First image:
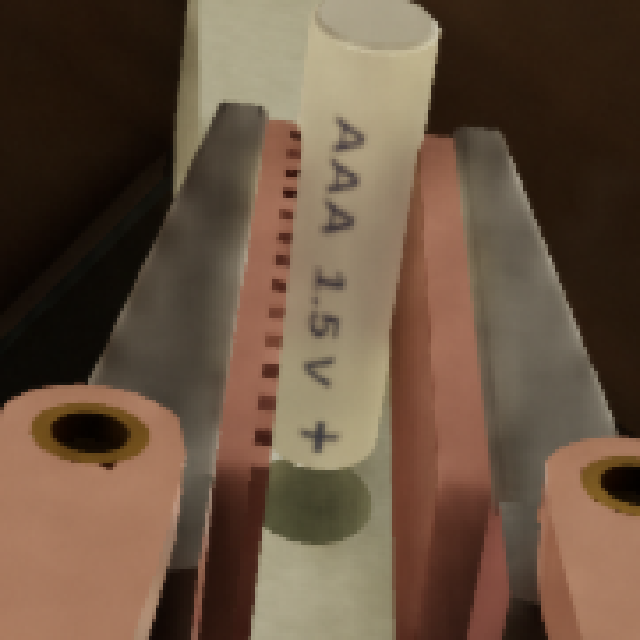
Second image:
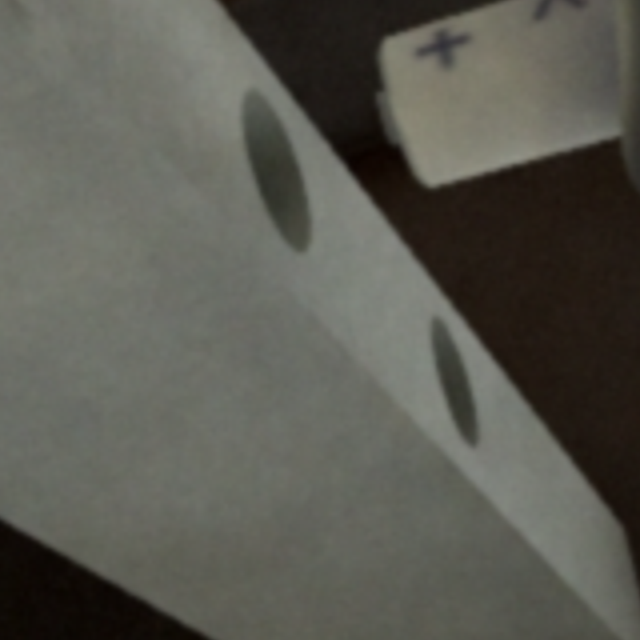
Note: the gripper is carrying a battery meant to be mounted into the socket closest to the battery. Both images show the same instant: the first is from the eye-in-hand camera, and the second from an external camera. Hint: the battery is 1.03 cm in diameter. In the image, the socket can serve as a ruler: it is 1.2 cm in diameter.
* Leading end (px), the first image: [317, 445]
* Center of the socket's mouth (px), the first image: [309, 499]
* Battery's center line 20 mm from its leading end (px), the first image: [342, 267]
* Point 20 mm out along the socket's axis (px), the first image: [335, 340]
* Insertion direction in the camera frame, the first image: [-0.14, 0.90, 0.41]
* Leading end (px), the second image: [385, 119]
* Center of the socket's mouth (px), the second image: [277, 170]
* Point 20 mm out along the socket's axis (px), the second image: [566, 78]
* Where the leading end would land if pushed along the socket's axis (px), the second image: [268, 157]
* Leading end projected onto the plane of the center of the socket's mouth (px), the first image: [306, 509]
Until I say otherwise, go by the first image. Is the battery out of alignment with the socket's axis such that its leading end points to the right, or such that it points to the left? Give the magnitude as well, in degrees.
1° right
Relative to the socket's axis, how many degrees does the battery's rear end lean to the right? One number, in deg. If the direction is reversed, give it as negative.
-1
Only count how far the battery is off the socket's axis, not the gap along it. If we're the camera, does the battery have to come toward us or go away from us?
away from us
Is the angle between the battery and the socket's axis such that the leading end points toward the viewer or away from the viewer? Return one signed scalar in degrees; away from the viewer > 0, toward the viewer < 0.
-3
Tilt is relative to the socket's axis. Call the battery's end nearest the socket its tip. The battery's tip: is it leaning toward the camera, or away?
toward
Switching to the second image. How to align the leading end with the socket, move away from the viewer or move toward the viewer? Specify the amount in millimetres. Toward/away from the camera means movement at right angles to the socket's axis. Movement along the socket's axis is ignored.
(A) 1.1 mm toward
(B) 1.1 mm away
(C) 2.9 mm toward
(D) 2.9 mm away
B
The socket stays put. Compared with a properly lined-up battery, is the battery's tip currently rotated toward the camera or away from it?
The tip is rotated 3° toward the camera.
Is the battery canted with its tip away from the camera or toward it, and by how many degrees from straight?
Tip toward the camera, 3°
